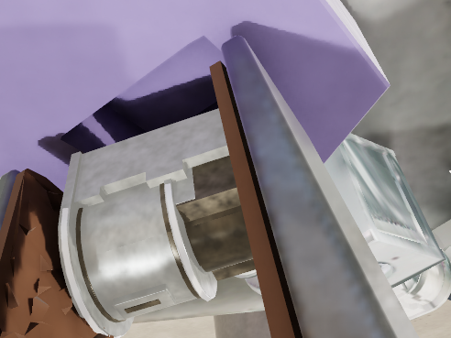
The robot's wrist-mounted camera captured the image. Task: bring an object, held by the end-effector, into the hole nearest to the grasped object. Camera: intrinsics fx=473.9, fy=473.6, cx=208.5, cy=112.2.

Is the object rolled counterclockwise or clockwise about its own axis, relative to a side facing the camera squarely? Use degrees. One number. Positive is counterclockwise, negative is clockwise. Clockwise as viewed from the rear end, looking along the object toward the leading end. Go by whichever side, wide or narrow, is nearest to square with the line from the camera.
16
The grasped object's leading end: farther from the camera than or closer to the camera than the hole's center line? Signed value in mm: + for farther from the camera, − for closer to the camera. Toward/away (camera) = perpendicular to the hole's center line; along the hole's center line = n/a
8
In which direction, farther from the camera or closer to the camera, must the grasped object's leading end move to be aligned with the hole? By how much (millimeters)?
8 mm closer
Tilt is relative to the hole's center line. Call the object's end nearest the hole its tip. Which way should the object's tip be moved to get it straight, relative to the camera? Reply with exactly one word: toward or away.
toward
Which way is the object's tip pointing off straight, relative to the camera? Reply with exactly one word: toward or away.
away
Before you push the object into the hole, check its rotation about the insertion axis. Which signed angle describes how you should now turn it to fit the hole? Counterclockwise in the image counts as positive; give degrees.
+22°
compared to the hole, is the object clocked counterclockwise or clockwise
clockwise
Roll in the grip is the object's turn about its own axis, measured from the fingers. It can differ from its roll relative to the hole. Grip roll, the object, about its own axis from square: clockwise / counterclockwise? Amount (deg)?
13 degrees clockwise
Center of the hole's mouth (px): (178, 128)
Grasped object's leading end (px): (183, 174)
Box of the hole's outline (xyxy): [58, 33, 293, 195]
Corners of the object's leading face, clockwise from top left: (71, 154), (249, 94), (282, 193), (130, 240)
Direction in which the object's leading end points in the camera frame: [-0.10, -0.57, 0.81]
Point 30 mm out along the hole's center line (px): (189, 265)
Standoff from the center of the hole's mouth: 6 mm
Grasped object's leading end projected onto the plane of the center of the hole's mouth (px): (182, 153)
